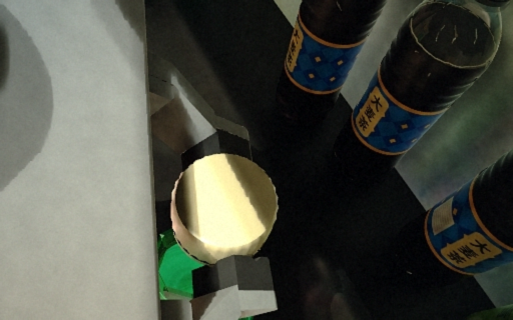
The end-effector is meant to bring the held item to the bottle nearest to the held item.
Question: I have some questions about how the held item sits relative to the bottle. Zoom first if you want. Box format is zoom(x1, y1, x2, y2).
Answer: zoom(130, 100, 350, 320)
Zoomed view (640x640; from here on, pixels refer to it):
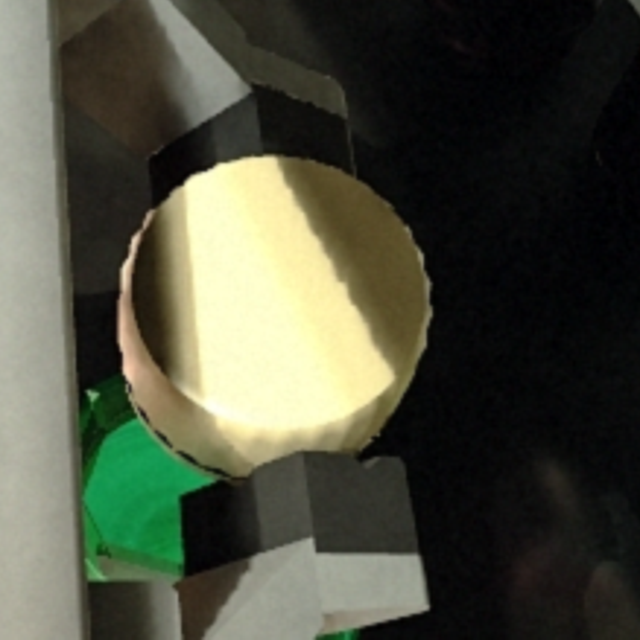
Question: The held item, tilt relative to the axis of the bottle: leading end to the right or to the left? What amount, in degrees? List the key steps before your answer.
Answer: Leading end at (264,349)
10 mm back along its center line: (273,315)
If it were straight, that would be at (269,316)
The difference has a component of 3.9 px to the right
At about 9.91 px/mm, that's 3.9 / 9.91 = 0.4 mm
Its back end leans asin(0.4 / 10) = 2° that way, so its leading end points to the left
Answer: left, 2°
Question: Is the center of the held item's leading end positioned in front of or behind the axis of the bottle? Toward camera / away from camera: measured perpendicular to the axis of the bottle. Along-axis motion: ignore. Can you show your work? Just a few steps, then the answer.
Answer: Leading end at (264,349), bottle at (173,459)
Gap along the axis ≈ 9.8 mm
Pushed straight on, it lands at (260,377)
Its miss has a component of 84.5 px away from the viewer
Scale that way ≈ 8.63 px/mm
Offset = 84.5 / 8.63 = 9.8 mm
Answer: behind
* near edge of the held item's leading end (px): (260,490)
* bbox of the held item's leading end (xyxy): [121, 223, 402, 489]
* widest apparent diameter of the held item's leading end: 282 px
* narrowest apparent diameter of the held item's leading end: 265 px
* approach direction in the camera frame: [-0.12, 0.46, 0.88]
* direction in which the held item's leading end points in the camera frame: [-0.16, 0.47, 0.87]
